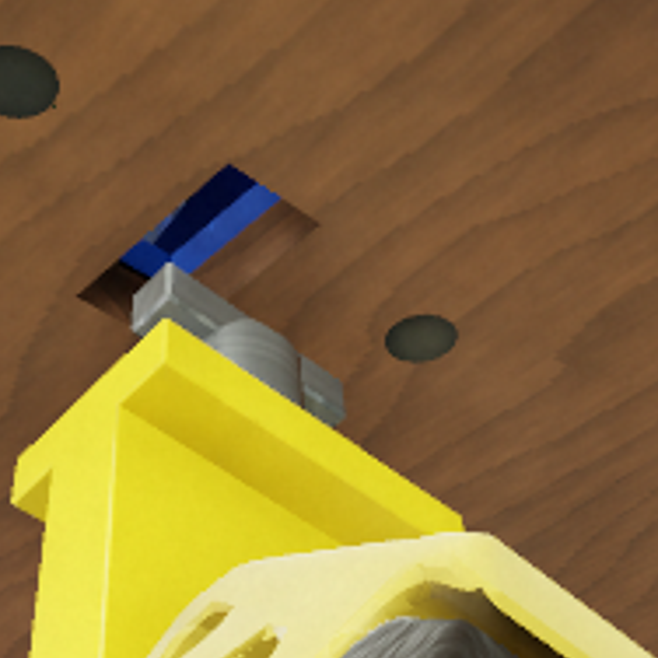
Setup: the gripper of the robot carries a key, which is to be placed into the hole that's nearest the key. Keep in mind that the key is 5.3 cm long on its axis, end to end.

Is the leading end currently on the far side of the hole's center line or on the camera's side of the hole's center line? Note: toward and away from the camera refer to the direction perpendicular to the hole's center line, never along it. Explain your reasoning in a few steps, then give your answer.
Leading end at (240, 340), hole at (195, 260)
Gap along the axis ≈ 11.7 mm
Pushed straight in, it lands at (235, 220)
Its miss has a component of 39.1 px towards the camera
Scale that way ≈ 9.55 px/mm
Offset = 39.1 / 9.55 = 4.1 mm
=> camera's side
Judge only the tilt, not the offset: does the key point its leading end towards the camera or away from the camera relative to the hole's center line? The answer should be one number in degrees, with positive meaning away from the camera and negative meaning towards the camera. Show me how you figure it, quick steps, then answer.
If it were straight, the key would be seen about 49° from end-on
It's seen about 37° from end-on
Its back end leans 49 - 37 = 12° towards the camera, so its leading end points away from the camera
=> 12
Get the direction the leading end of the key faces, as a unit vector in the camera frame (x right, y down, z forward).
[-0.04, -0.66, 0.75]
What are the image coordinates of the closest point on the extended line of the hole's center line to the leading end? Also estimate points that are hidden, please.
(197, 379)
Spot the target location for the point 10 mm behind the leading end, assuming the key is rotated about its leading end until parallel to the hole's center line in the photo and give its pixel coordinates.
(245, 456)
